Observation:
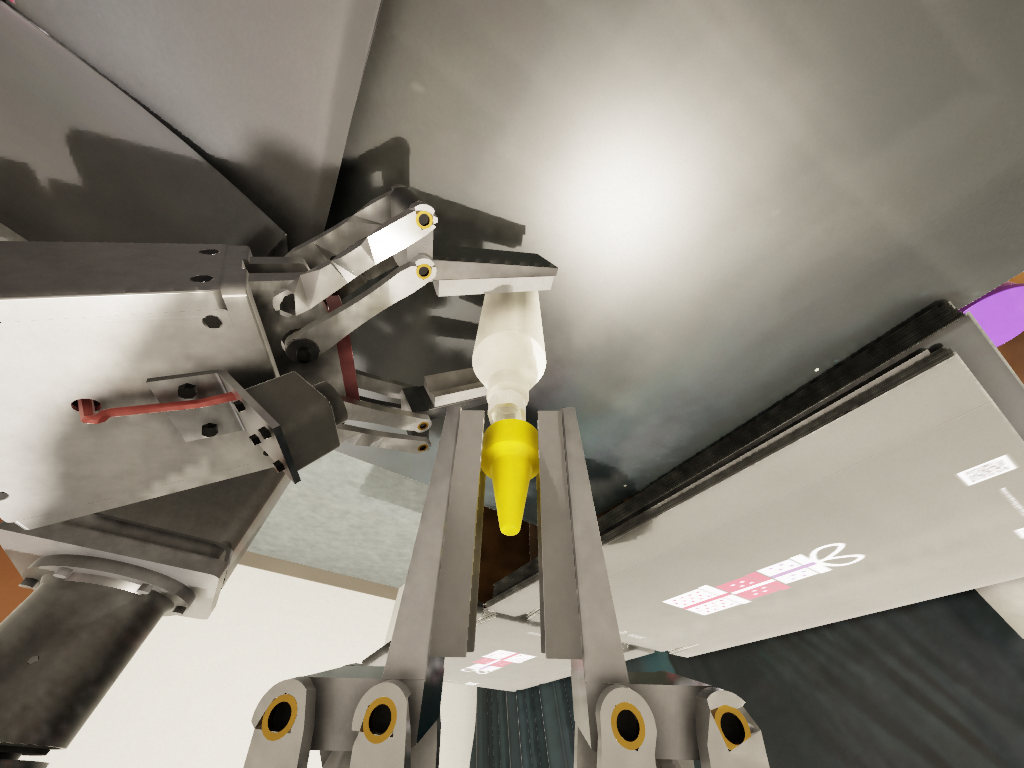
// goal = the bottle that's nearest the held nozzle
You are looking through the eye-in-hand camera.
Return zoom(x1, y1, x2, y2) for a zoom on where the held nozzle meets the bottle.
zoom(380, 320, 600, 540)
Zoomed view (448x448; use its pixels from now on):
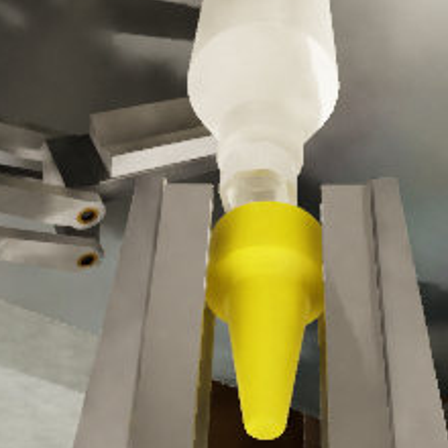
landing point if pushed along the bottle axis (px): x=269, y=178
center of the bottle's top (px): x=258, y=197
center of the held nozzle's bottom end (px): x=268, y=243

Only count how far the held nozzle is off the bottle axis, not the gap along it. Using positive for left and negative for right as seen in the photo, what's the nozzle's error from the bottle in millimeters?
-2.0 mm

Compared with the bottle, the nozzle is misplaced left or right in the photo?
Right
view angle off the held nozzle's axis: 44.0°

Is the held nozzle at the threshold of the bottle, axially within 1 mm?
no
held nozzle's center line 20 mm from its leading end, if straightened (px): x=265, y=346
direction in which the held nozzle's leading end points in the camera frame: [0.01, -0.56, 0.83]
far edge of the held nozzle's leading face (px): x=266, y=284

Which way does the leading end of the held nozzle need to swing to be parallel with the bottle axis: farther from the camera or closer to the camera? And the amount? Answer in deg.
4.3° closer

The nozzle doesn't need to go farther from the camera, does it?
Yes, it does.
